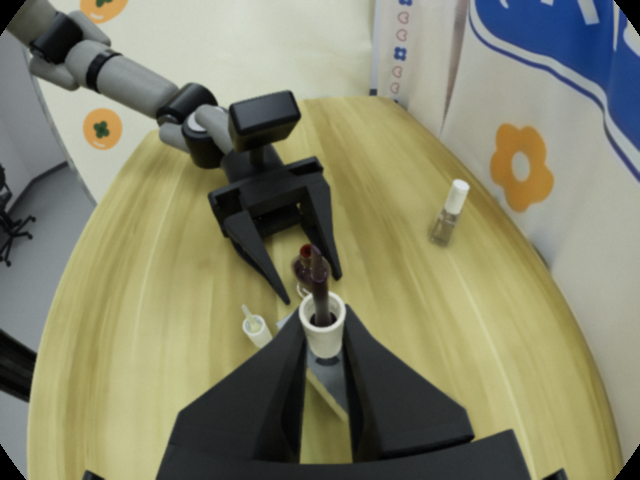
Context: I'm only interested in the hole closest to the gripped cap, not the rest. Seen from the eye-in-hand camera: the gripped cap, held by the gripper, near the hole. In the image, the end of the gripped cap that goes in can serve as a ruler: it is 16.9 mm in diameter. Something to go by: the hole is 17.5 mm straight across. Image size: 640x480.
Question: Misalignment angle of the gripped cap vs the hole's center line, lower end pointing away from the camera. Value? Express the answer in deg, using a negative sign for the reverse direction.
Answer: 1.5
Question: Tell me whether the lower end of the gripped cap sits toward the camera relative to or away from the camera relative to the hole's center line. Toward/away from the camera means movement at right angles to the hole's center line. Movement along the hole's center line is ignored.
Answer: Away
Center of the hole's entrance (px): [327, 350]
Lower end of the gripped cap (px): [325, 343]
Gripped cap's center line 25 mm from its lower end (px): [323, 325]
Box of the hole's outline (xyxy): [310, 335, 344, 366]
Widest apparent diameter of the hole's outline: 34 px
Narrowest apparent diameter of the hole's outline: 31 px
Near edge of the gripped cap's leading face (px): [326, 358]
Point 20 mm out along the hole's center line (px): [327, 337]
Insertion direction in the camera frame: [0.03, 0.66, 0.75]
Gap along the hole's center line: 6.0 mm
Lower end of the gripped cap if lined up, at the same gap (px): [327, 346]
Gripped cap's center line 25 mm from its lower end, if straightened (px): [324, 324]
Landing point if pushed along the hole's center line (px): [325, 347]
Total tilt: 1.9°
